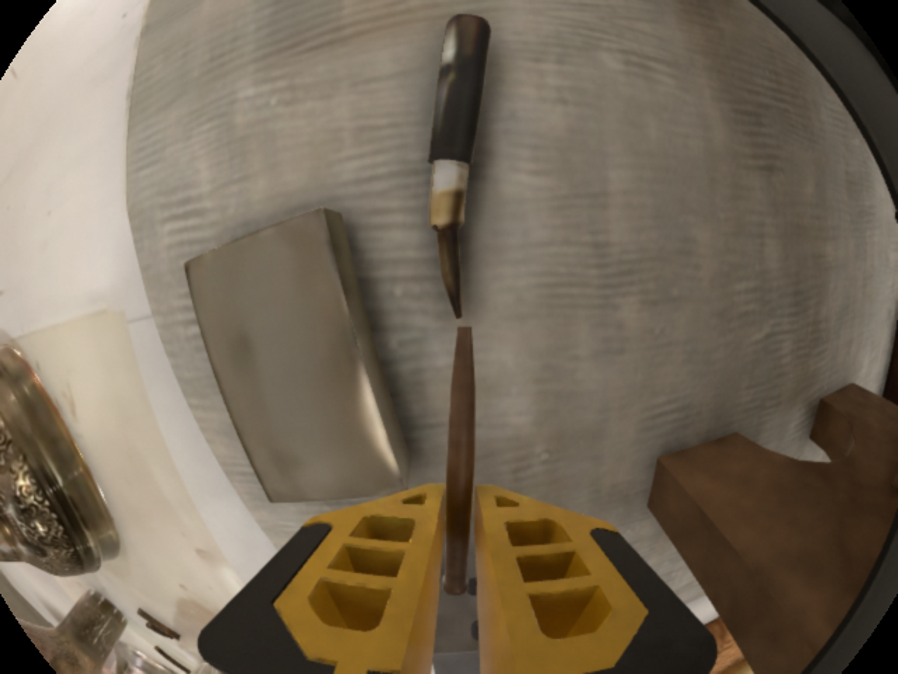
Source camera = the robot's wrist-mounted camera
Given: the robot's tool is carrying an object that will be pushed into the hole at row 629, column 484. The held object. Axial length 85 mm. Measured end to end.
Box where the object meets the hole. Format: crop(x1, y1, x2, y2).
crop(410, 514, 570, 674)
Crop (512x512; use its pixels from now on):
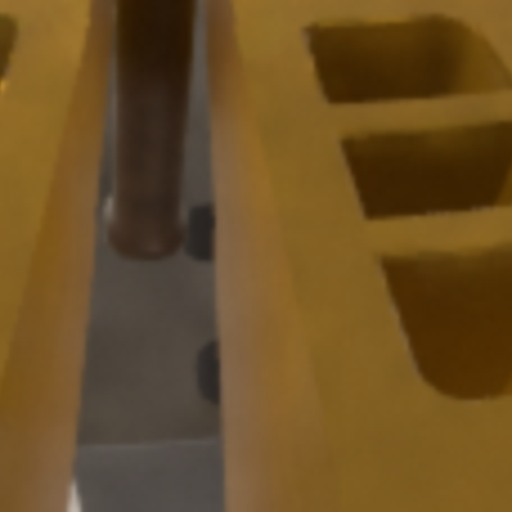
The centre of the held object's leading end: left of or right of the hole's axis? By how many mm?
Left, 10 mm
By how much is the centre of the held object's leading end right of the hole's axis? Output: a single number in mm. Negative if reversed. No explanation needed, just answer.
-10
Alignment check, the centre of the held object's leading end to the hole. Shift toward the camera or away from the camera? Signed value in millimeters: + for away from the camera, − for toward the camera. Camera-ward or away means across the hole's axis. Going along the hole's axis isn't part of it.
-1
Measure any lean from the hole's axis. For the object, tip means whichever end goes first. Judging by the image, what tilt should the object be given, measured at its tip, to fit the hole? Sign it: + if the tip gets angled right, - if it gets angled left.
4°
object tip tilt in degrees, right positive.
-4
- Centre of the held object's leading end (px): (145, 234)
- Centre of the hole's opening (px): (238, 371)
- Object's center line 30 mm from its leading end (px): (153, 40)
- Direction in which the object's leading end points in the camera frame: [-0.01, 0.96, 0.26]
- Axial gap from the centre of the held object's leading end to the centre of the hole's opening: 30 mm
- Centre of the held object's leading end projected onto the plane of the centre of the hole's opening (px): (155, 366)
